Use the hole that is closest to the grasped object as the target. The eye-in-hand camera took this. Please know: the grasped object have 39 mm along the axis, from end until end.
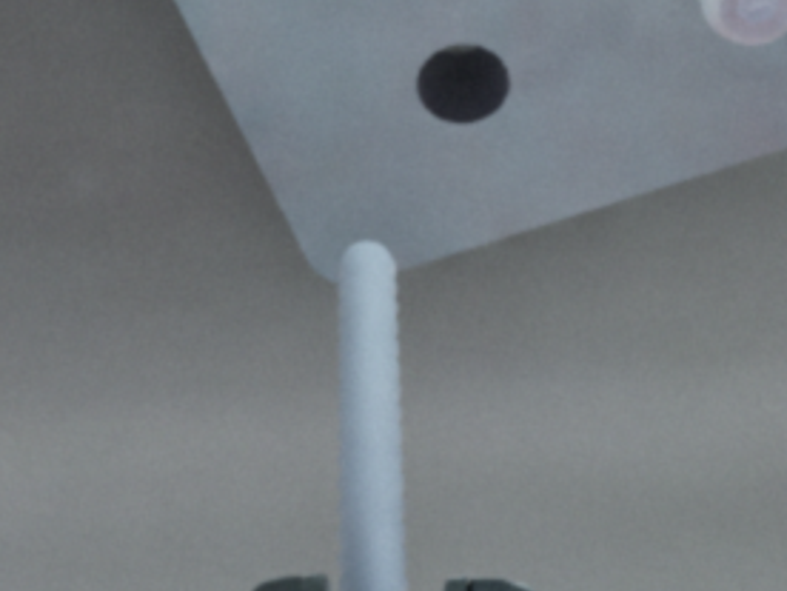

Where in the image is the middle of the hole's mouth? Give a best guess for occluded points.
[463, 84]
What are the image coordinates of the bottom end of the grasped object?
[366, 261]
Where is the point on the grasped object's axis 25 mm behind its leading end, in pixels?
[372, 554]
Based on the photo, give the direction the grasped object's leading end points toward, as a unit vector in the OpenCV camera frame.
[-0.03, -0.51, 0.86]
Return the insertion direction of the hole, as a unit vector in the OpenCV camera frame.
[-0.02, -0.52, 0.85]
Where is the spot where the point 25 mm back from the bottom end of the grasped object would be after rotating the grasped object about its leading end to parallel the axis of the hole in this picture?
[371, 557]
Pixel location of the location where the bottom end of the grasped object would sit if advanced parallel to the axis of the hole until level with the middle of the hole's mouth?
[364, 131]
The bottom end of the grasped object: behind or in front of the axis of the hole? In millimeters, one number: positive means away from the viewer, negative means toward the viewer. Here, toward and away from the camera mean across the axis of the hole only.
3
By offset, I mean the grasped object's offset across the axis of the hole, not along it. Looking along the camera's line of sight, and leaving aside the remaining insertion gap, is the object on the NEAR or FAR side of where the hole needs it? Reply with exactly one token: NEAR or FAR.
FAR
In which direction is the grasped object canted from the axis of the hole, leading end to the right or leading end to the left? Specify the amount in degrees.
0°
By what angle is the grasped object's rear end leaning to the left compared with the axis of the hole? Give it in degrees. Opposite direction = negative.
0
